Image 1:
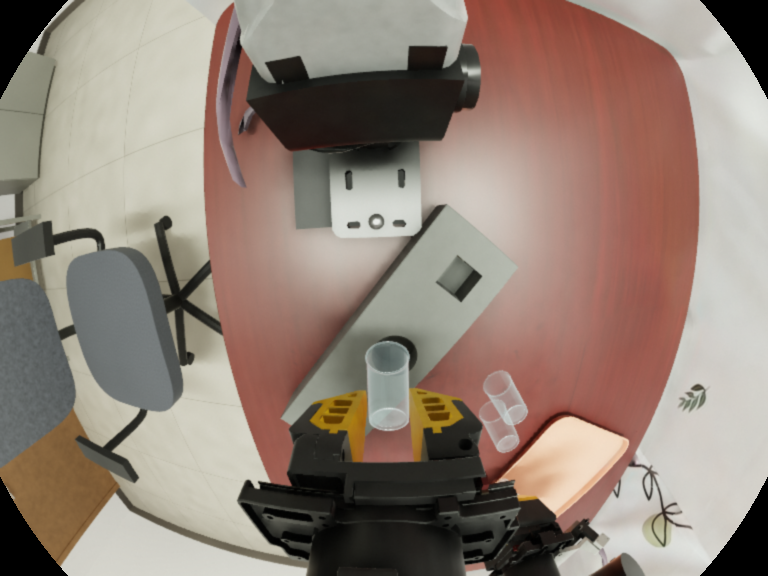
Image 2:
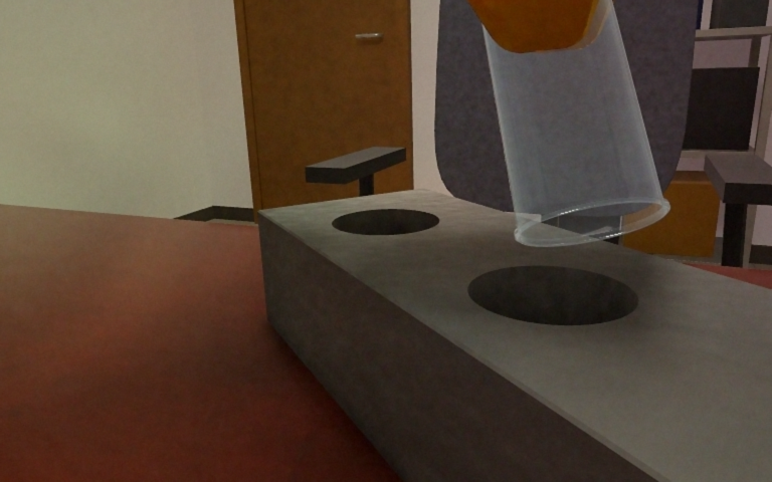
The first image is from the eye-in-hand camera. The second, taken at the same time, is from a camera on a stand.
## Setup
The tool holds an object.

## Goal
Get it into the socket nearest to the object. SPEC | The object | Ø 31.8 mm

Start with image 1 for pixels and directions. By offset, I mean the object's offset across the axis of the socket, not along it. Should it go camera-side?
No.

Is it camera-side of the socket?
Yes.

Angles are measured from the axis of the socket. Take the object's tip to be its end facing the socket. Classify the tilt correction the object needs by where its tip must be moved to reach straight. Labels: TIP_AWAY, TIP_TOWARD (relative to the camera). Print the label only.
TIP_AWAY

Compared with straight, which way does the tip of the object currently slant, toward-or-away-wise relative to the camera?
Toward the camera

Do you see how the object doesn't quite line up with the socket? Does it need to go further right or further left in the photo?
It needs to go further right.

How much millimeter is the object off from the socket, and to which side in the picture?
5.3 mm to the left

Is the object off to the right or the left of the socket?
It's off to the left.
